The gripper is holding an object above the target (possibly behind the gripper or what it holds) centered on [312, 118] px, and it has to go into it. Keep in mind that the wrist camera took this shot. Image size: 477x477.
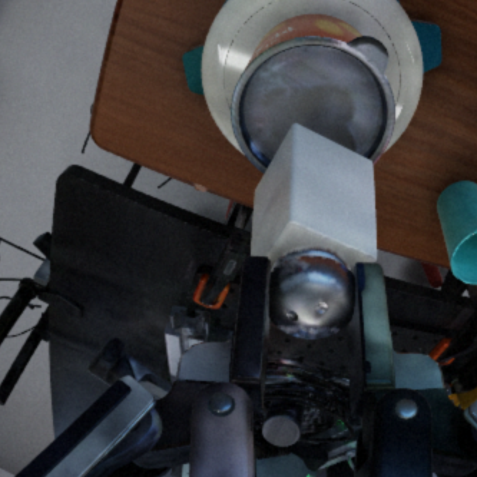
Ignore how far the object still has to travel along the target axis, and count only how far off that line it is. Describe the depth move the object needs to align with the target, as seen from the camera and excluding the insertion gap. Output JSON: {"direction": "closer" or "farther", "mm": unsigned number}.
{"direction": "closer", "mm": 22.3}
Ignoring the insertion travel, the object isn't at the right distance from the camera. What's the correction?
Bring it closer to the camera.
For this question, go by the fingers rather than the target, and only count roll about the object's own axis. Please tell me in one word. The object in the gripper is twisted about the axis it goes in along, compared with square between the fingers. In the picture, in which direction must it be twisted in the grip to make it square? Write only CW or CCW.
CCW
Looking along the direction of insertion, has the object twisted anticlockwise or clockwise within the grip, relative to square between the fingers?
clockwise
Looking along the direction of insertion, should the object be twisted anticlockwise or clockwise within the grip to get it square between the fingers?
anticlockwise
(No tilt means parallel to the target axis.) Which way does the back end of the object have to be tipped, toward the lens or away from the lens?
Away from the lens
